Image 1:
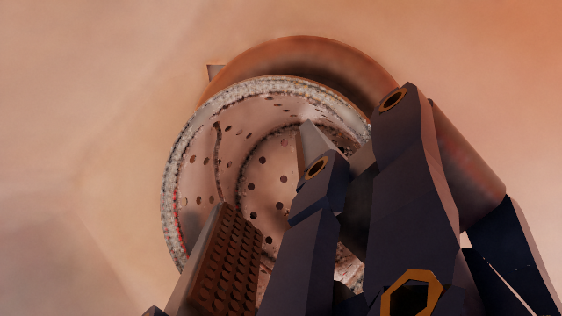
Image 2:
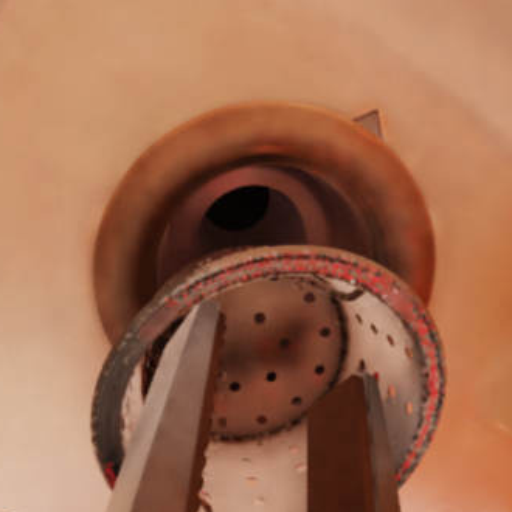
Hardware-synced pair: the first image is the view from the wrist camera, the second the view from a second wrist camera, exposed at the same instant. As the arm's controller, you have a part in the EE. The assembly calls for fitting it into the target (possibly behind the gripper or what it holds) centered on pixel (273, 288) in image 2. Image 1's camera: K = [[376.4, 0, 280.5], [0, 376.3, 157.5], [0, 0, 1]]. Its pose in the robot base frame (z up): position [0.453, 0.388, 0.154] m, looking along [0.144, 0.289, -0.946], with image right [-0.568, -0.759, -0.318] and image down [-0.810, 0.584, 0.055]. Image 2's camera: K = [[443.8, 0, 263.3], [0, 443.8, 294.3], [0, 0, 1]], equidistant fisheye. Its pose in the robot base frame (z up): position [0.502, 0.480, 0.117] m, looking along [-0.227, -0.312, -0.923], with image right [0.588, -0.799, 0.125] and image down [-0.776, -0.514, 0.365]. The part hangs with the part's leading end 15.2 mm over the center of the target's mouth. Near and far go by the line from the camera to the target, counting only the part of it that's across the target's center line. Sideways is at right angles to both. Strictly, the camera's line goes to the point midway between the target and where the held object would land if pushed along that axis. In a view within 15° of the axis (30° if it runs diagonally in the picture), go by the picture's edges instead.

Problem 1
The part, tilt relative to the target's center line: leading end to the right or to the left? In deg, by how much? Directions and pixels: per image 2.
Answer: left, 7°

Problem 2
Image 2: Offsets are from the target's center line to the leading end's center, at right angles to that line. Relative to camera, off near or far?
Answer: Far

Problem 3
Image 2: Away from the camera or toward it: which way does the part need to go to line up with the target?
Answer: toward

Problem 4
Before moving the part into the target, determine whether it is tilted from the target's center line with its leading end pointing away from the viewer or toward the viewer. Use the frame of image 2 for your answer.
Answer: away

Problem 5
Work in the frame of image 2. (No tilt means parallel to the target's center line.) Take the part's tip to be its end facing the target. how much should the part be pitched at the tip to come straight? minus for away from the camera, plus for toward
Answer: +2°
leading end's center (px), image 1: (304, 196)
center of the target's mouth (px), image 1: (291, 160)
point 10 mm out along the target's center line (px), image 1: (284, 162)
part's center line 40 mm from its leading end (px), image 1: (267, 200)
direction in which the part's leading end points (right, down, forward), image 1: [0.35, 0.06, 0.94]
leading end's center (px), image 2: (246, 352)
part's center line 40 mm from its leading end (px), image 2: (283, 430)
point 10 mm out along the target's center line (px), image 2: (278, 300)
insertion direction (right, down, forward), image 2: [-0.13, -0.36, 0.92]
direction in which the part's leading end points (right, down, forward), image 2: [-0.23, -0.30, 0.93]
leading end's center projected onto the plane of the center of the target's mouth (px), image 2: (242, 329)
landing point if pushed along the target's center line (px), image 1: (312, 191)
